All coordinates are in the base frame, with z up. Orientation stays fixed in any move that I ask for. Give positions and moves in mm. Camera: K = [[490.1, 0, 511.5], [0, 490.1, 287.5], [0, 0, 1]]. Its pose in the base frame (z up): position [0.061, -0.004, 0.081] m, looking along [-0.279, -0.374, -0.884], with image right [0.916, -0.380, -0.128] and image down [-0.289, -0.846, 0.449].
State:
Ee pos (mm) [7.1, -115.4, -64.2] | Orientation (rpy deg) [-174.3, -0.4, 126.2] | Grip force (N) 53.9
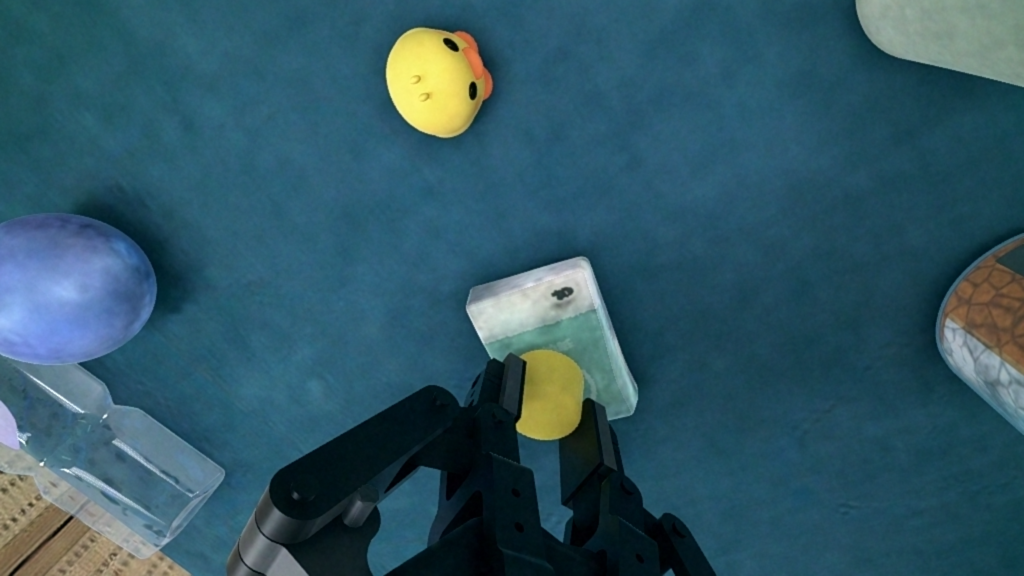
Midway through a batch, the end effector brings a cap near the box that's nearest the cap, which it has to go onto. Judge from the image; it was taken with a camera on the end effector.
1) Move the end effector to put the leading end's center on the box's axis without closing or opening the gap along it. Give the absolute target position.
[10.6, -113.3, -64.2]
